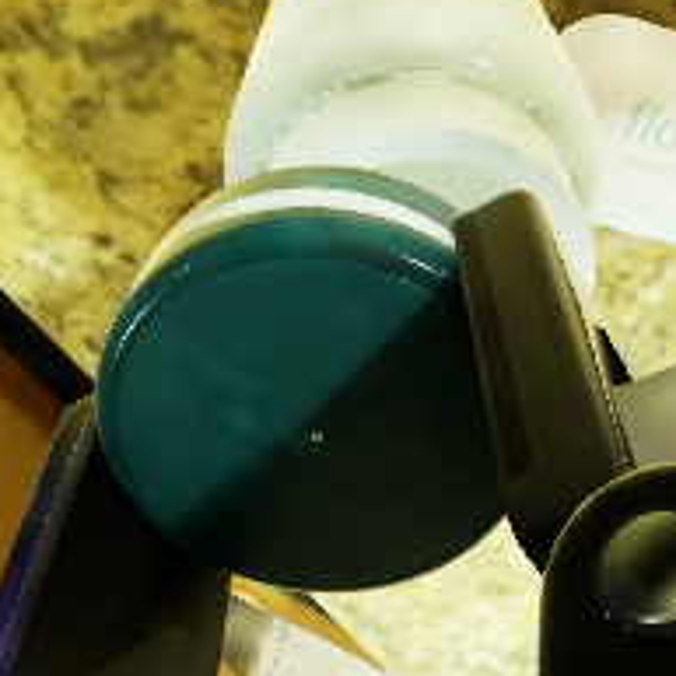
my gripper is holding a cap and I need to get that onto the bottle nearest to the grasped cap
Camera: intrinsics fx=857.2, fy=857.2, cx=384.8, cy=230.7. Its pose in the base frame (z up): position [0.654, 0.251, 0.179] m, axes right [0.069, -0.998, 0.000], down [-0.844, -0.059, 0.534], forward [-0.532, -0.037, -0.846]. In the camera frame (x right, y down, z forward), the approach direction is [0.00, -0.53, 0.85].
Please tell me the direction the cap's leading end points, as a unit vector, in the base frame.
[-0.13, -0.04, -0.99]

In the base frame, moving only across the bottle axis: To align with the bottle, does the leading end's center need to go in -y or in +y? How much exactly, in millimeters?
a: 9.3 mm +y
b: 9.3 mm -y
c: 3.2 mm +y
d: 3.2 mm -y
b

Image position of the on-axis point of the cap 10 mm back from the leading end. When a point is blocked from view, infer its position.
(321, 405)

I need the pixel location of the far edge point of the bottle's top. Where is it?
(414, 414)

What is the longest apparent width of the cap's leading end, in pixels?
394 px

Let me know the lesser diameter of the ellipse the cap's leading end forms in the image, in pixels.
333 px

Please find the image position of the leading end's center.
(331, 347)

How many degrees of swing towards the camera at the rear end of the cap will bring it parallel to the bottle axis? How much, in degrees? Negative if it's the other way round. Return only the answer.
-7.5

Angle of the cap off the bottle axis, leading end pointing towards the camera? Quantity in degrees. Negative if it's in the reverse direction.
-7.5

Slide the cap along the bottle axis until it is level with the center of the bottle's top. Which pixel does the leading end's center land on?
(335, 301)

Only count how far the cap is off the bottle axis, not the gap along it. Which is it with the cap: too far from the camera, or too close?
Too far from the camera, 2.1 mm.

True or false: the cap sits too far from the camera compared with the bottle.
True

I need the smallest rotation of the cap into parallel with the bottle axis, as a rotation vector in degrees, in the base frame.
[2, -7, 0]

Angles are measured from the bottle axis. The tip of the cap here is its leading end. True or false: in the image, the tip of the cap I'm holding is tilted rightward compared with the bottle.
True

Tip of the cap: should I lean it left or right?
Left.

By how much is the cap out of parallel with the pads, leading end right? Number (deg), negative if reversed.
0.0

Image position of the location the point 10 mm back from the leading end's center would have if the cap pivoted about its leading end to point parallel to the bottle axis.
(325, 416)

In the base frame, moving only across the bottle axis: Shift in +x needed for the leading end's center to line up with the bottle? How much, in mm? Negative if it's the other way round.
2.6

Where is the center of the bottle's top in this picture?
(420, 286)
